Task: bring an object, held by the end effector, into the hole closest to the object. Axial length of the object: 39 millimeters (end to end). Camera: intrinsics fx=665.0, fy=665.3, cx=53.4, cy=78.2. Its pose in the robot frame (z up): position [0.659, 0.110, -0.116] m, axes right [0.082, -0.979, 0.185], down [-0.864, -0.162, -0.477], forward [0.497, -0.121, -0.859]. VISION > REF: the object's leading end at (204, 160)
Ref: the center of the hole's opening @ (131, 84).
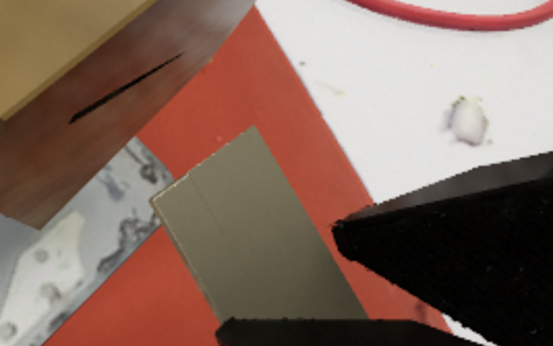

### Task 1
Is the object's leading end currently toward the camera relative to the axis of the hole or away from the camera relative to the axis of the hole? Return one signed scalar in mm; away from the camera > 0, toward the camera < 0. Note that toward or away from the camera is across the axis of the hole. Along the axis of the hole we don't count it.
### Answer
-1

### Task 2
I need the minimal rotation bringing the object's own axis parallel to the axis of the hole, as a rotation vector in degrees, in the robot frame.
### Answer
[-11, 12, 0]

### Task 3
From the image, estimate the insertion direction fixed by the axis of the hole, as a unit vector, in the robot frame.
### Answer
[0.75, 0.66, 0.00]

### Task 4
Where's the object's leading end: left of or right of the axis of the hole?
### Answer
Right

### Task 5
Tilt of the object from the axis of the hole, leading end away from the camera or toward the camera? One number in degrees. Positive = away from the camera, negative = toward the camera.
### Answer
-14

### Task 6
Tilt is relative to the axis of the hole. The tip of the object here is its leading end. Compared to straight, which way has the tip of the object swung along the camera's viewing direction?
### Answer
Toward the camera

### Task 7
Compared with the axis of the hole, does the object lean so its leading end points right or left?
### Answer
Right
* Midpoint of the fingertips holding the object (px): (279, 291)
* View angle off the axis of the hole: 77°
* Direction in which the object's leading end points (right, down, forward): [-0.50, -0.86, 0.04]
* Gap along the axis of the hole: 14 mm
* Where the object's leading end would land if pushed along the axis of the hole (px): (136, 77)
